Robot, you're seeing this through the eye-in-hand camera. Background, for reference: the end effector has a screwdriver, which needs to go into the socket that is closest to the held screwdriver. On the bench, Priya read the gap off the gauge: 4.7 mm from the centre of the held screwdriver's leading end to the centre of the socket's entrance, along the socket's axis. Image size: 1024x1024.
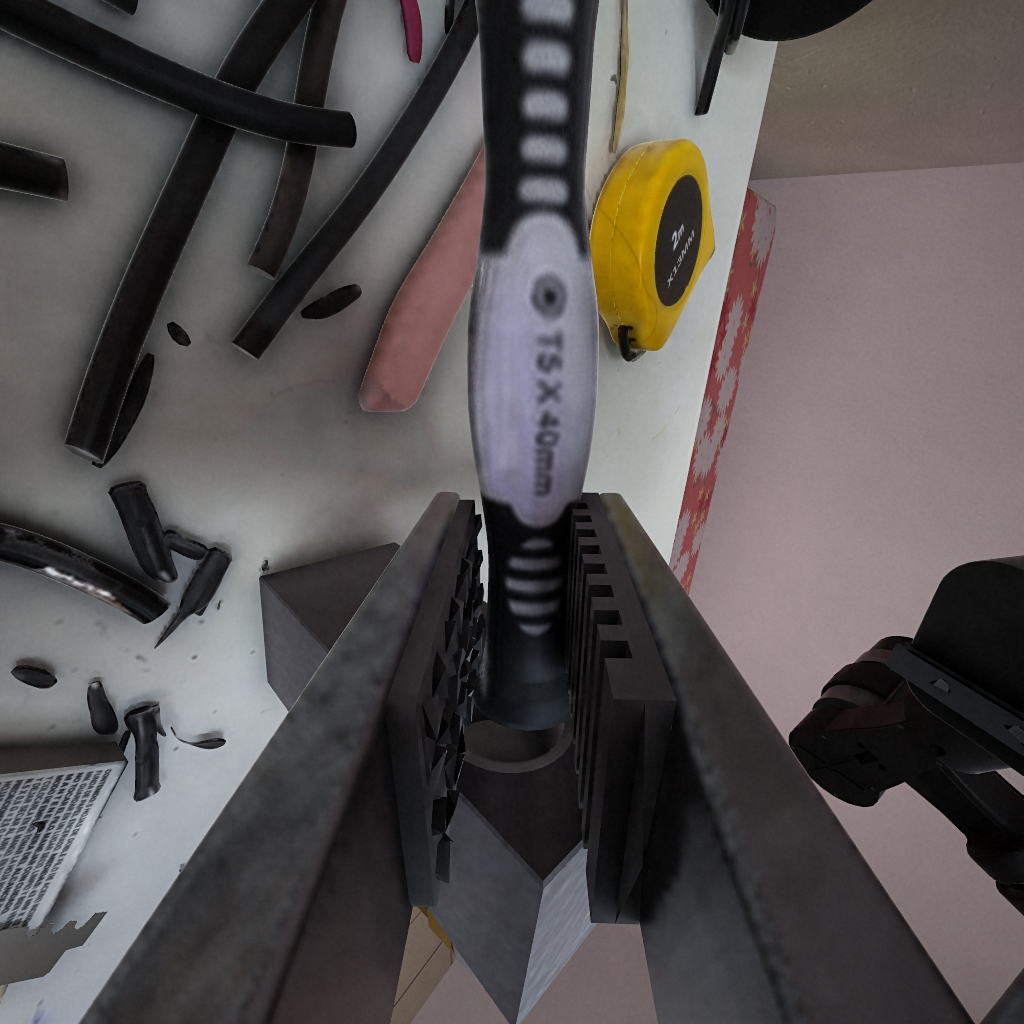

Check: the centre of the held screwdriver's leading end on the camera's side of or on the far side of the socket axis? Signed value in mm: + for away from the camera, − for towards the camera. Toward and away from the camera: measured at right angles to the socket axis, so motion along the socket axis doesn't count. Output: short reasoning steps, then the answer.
Leading end at [528, 693], socket at [505, 712]
Gap along the axis ≈ 4.7 mm
Pushed straight in, it lands at [524, 716]
Its miss has a component of 0.6 px towards the camera
Scale that way ≈ 4.56 px/mm
Offset = 0.6 / 4.56 = 0.1 mm
Final answer: -0.1

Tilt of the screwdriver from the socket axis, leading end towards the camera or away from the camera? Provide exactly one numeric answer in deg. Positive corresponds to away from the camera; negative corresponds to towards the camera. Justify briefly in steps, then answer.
If it were straight, the screwdriver would be seen about 49° from end-on
It's seen about 49° from end-on
Its back end leans 49 - 49 = 0°
Final answer: 0

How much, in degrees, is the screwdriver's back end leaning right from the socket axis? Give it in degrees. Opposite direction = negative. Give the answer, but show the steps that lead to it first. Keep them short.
Leading end at [528, 693]
50 mm back along its center line: [533, 362]
If it were straight, that would be at [578, 365]
The difference has a component of 44.6 px left
At about 8.25 px/mm, that's 44.6 / 8.25 = 5.4 mm
Its back end leans asin(5.4 / 50) = 6° that way, so its leading end points right
Final answer: -6

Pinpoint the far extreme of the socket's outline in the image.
[511, 673]

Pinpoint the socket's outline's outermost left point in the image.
[446, 702]

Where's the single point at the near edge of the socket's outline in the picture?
[496, 761]

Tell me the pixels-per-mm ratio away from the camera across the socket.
4.5

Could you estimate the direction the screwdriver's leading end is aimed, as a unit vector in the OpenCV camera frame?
[0.00, 0.93, 0.36]
